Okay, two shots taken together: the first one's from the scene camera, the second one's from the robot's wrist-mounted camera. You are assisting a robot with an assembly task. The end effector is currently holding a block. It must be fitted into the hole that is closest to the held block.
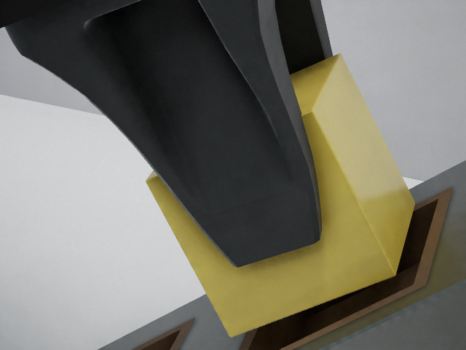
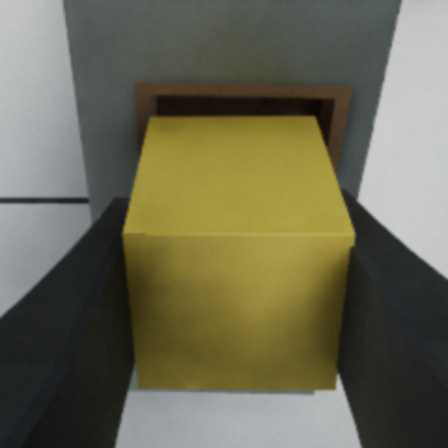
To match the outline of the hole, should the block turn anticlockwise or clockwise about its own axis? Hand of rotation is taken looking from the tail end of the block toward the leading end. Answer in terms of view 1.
clockwise
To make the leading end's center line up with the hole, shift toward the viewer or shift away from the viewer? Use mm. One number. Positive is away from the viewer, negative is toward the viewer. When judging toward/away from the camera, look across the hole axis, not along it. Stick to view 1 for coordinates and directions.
-2.5
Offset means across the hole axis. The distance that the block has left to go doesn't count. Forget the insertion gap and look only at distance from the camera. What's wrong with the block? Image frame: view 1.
Too far from the camera.
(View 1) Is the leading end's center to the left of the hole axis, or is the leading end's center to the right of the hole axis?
left
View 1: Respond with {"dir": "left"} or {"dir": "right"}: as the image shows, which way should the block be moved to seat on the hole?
{"dir": "right"}
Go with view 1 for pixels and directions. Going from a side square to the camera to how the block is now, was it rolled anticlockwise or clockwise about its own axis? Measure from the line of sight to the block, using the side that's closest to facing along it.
clockwise
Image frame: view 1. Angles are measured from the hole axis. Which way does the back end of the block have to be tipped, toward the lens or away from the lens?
Away from the lens
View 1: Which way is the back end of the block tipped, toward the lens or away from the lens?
Toward the lens
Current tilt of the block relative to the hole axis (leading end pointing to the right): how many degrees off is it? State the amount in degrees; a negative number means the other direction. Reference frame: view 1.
-6
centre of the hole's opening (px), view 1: (341, 281)
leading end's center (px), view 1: (325, 268)
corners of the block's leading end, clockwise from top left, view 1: (264, 262), (416, 203), (396, 276), (229, 338)
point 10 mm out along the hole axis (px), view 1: (317, 245)
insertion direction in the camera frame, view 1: [0.55, 0.81, 0.21]
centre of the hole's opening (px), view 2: (238, 167)
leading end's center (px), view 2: (231, 184)
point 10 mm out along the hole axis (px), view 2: (239, 195)
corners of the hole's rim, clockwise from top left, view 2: (149, 94), (335, 98), (313, 229), (155, 226)
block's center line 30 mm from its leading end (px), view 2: (235, 276)
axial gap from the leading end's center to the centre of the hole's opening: 3.7 mm
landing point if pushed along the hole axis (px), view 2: (231, 174)
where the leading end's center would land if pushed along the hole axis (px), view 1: (334, 282)
